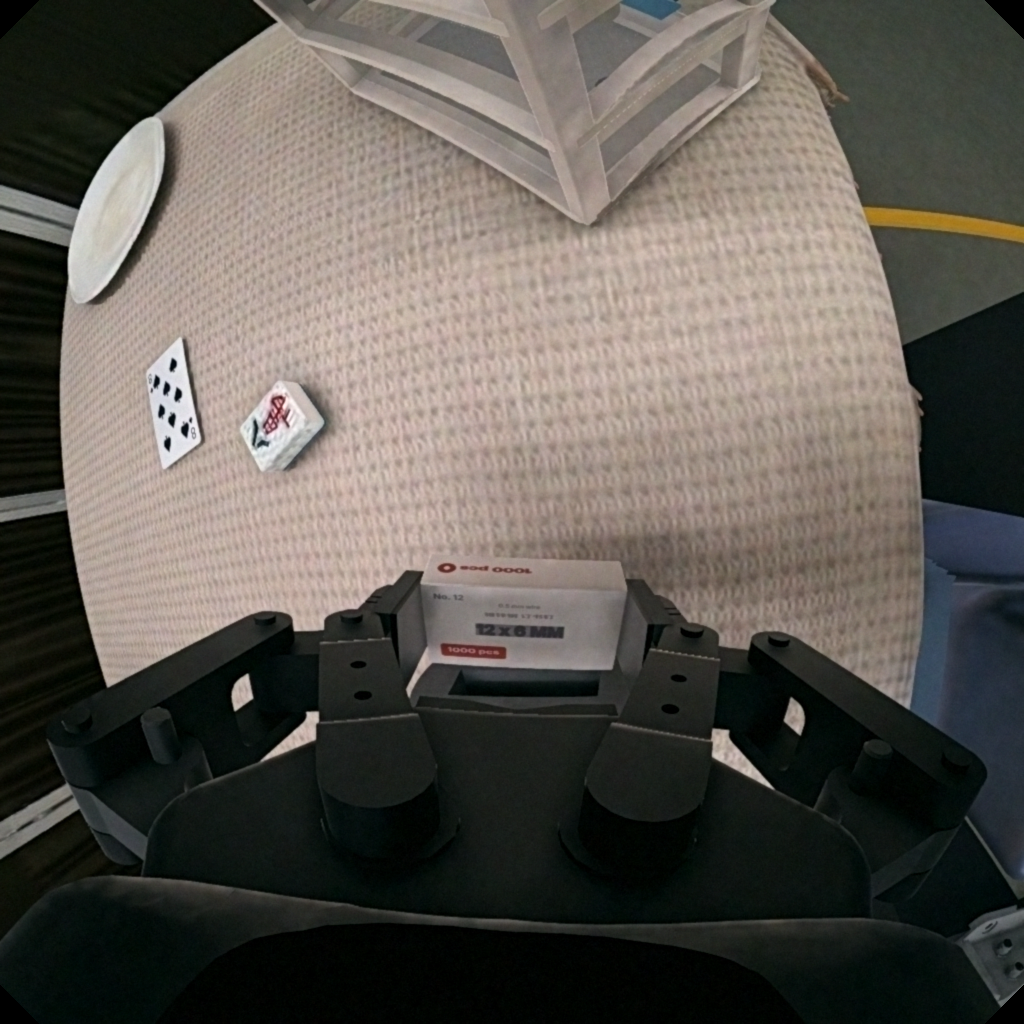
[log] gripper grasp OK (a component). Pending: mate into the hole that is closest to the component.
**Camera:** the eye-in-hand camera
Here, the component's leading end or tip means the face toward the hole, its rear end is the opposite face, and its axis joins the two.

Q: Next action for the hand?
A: Tilt the component's rear end 10.5° to the left and 10.3° away from the viewer, pivoting on its leading end. Twist it 10.1° clockwise, as seen from its rear end. Move the component 1.6 mm to the left and 19.4 mm away from the viewer. Then push it straight in.
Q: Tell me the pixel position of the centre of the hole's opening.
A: [524, 682]
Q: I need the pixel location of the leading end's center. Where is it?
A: [521, 651]
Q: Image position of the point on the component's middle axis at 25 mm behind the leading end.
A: [524, 586]
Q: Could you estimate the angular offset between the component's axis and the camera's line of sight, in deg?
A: 46.2°
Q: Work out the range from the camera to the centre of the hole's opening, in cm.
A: 18.2 cm
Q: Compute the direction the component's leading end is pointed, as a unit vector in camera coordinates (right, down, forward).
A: [-0.02, 0.89, 0.46]
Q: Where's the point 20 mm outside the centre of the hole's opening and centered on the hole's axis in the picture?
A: [514, 639]
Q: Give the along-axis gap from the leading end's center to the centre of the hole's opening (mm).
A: 27.6 mm
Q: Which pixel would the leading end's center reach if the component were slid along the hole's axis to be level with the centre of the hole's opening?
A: [536, 715]
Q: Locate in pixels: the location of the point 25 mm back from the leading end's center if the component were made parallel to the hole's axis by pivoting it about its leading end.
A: [505, 581]
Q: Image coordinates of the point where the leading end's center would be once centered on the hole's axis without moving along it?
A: [509, 621]
